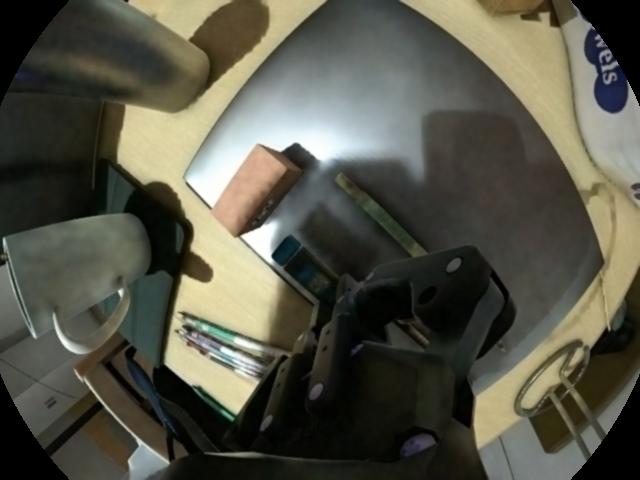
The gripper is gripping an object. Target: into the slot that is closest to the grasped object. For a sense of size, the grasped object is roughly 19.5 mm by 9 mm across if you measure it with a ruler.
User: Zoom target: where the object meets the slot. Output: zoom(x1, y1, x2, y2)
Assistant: zoom(190, 180, 320, 310)
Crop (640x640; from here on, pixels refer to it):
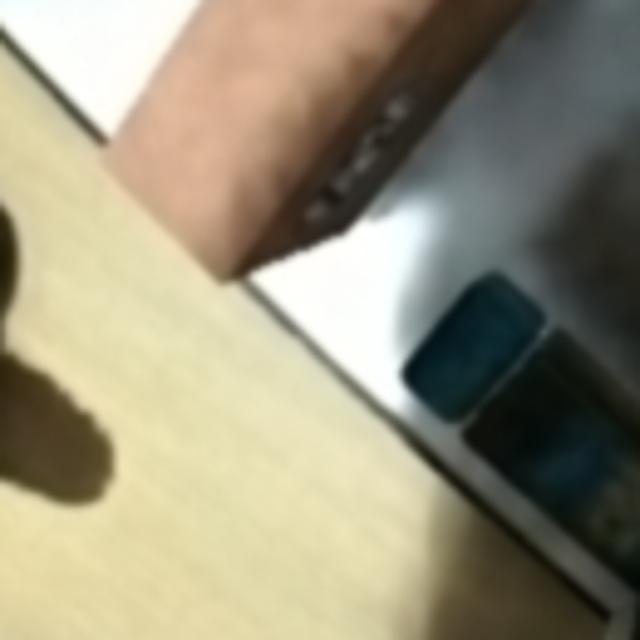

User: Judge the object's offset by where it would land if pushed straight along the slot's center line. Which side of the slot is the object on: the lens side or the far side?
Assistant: the far side

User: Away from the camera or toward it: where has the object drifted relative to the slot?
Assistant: Away from it

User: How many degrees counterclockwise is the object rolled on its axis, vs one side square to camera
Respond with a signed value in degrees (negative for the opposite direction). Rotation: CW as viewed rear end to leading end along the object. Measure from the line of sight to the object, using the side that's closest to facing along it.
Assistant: +29

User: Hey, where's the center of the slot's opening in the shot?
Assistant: [364, 154]

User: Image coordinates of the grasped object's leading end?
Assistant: [441, 319]

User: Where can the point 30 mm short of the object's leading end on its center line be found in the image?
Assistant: [613, 475]

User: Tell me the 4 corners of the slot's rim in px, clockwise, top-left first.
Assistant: [398, 93], [428, 88], [334, 210], [299, 222]

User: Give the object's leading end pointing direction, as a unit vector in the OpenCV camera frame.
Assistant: [-0.74, -0.67, -0.03]

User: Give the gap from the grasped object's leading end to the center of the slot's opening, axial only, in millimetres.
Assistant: 20 mm

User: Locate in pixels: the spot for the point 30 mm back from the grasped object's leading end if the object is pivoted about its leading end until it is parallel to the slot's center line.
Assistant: [613, 475]

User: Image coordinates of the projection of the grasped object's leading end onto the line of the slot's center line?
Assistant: [483, 263]

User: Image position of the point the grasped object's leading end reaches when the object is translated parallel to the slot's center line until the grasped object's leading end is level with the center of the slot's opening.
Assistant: [328, 215]
